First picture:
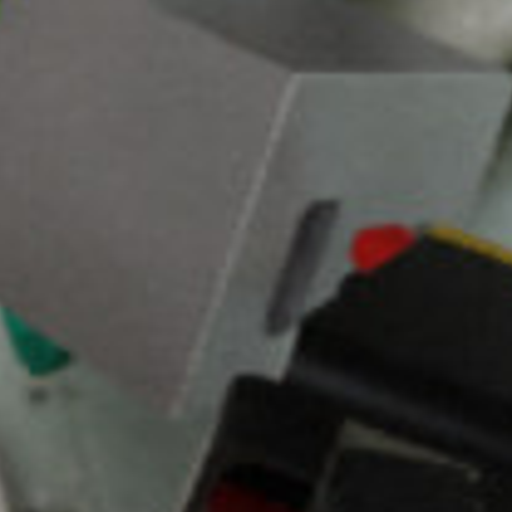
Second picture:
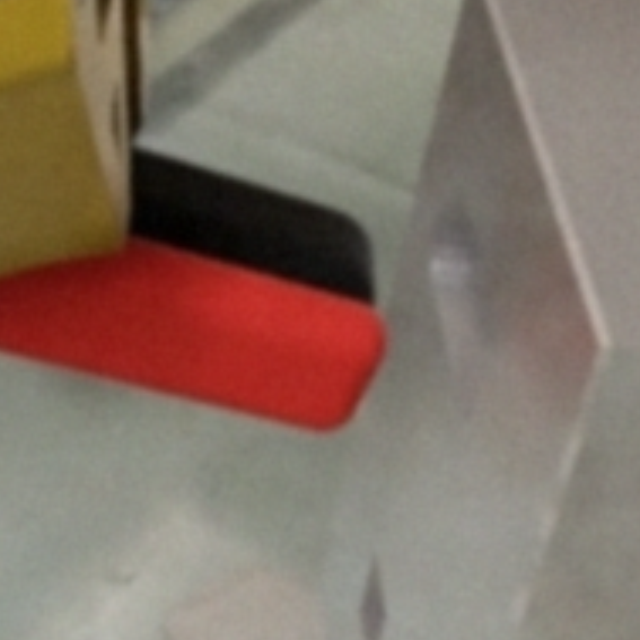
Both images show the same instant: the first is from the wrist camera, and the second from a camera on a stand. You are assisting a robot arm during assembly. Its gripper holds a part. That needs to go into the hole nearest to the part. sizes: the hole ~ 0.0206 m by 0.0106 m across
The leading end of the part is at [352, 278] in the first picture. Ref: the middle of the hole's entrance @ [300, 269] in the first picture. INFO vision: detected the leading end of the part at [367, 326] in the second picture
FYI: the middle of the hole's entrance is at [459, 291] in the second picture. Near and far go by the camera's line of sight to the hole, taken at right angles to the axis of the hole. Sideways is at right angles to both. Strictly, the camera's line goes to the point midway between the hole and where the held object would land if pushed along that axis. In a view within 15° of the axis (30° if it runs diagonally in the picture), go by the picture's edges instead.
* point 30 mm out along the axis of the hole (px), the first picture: [488, 374]
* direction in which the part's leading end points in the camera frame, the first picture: [-0.62, -0.40, 0.67]
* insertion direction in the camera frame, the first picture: [-0.80, -0.31, 0.51]
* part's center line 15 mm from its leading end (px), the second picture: [163, 268]
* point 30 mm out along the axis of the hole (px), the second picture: [22, 275]
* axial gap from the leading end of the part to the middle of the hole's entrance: 7 mm
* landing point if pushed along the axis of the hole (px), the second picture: [456, 329]
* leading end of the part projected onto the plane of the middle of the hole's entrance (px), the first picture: [313, 256]
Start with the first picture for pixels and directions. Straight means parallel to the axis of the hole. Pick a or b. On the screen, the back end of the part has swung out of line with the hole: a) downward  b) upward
a
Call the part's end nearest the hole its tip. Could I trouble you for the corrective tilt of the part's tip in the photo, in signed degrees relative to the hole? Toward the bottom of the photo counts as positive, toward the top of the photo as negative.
+11°
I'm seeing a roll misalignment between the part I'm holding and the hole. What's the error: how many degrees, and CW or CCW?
6° CCW
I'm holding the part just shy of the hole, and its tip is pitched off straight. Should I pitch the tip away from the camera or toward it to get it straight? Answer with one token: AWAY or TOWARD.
TOWARD
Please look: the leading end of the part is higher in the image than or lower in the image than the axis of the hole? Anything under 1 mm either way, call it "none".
higher
